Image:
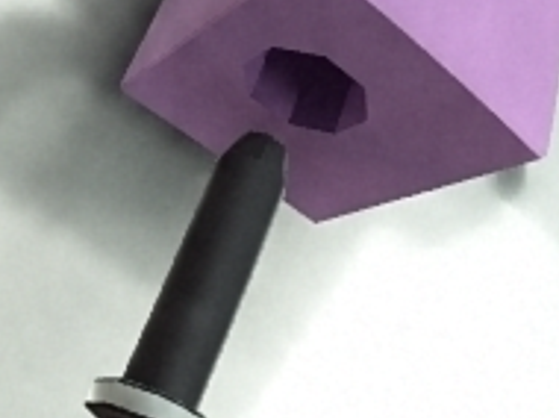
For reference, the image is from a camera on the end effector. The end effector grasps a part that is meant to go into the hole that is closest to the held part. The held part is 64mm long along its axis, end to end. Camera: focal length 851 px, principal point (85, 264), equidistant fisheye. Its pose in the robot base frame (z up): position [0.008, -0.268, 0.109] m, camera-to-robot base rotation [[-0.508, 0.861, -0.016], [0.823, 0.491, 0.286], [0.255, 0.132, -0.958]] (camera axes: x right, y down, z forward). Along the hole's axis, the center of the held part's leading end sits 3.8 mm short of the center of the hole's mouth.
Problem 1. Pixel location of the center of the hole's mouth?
(305, 92)
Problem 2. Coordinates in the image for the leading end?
(264, 143)
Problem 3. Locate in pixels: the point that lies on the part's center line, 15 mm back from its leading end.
(212, 270)
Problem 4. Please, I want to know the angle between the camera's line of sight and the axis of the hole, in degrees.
56
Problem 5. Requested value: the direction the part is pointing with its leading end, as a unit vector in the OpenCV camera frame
[0.41, -0.86, 0.31]
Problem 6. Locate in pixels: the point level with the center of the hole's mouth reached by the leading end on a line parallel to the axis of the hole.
(275, 114)
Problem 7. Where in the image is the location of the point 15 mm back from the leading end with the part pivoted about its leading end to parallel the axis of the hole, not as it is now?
(213, 270)
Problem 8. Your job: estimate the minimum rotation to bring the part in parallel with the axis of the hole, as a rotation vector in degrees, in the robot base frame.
[0, 0, 0]
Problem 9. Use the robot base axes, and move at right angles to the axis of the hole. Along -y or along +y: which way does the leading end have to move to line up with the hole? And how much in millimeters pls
1 mm -y
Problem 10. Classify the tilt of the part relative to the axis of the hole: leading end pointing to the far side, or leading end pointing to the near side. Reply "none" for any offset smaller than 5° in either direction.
none
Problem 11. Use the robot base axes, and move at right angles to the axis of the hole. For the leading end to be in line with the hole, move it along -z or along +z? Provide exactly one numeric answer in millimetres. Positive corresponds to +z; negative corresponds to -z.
+6
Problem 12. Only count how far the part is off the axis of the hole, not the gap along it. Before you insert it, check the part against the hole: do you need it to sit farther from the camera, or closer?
Closer
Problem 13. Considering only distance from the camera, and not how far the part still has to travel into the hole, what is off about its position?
It is too far from the camera
